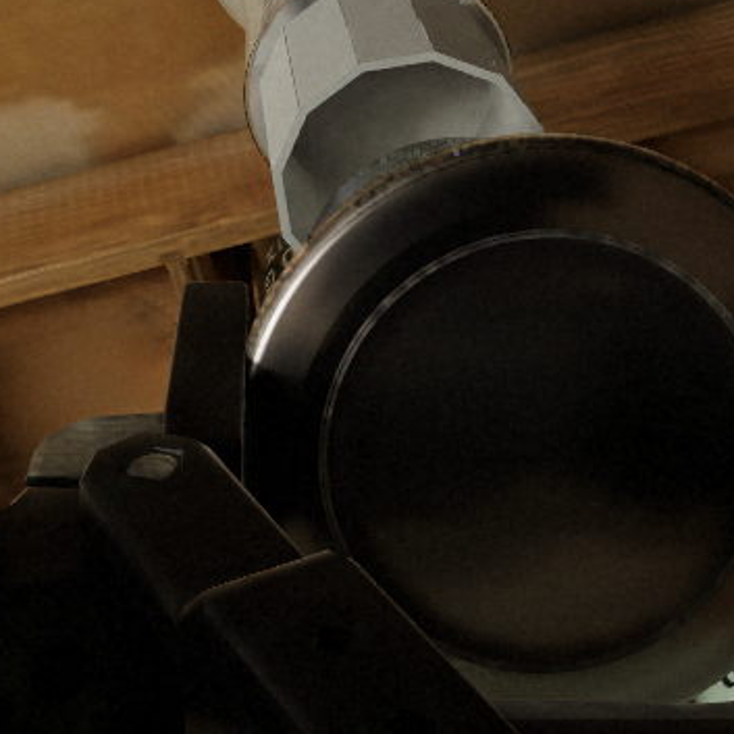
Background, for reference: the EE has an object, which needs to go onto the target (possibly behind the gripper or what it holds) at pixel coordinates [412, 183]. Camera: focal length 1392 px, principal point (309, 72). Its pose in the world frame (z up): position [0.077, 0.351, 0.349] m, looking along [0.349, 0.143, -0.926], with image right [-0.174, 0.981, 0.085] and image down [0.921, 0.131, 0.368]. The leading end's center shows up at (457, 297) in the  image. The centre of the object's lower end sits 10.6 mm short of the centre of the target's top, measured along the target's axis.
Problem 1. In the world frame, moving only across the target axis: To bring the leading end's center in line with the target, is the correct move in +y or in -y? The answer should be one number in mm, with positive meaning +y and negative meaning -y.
-7.7
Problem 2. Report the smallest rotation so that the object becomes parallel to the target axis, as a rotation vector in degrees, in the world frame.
[-5, 15, 0]
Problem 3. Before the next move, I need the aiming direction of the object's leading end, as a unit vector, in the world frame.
[0.27, 0.09, -0.96]
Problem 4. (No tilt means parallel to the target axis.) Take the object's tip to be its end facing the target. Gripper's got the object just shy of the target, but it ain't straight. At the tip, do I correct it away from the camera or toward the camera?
Toward
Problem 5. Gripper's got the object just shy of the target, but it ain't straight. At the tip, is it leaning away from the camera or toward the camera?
Away
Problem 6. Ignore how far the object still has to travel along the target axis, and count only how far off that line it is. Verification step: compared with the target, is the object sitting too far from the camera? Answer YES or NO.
YES
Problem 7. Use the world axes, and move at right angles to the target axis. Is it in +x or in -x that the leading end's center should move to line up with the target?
-x
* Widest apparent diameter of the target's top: 279 px
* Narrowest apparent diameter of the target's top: 246 px
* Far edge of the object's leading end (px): (511, 445)
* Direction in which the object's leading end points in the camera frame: [-0.04, -0.10, 0.99]
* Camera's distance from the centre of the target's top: 20.8 cm
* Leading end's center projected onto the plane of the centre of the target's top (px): (444, 262)
